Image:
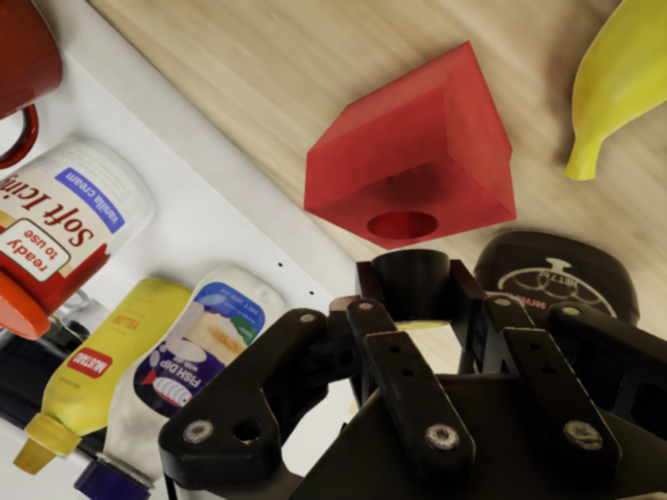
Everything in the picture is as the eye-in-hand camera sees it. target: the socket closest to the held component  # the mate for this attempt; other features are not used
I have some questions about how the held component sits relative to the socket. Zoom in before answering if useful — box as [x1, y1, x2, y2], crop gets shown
[300, 120, 550, 370]
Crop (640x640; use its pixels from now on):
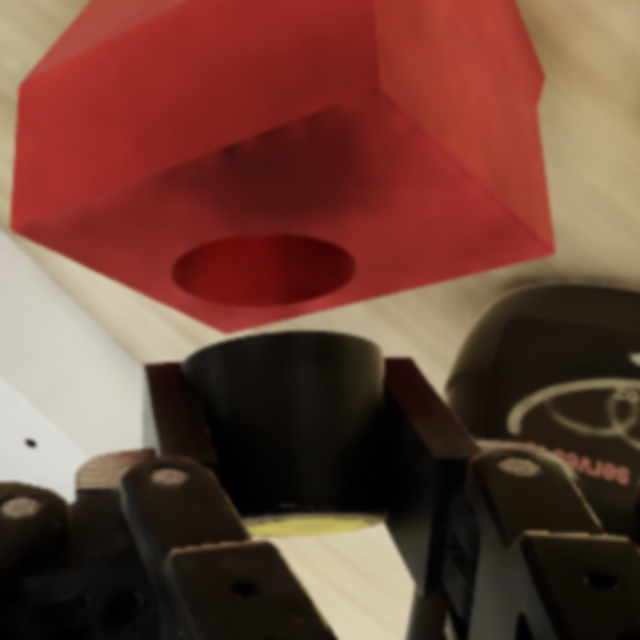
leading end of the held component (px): [280, 361]
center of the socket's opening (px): [262, 273]
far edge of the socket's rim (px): [264, 306]
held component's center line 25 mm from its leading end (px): [293, 518]
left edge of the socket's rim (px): [171, 276]
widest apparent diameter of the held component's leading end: 203 px
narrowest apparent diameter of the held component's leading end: 56 px
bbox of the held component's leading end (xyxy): [180, 329, 383, 388]
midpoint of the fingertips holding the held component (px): [273, 416]
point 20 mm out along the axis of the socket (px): [265, 373]
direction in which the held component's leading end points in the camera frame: [-0.03, -0.95, 0.32]
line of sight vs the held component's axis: 74°
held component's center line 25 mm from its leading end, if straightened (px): [284, 517]
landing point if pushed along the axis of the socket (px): [275, 215]
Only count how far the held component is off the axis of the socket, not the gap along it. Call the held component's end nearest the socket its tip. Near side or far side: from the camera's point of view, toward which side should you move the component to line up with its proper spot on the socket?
Far side
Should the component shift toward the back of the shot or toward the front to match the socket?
Toward the back
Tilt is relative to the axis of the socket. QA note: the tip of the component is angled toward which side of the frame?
Left
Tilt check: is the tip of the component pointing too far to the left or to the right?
left
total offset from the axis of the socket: 24.3 mm
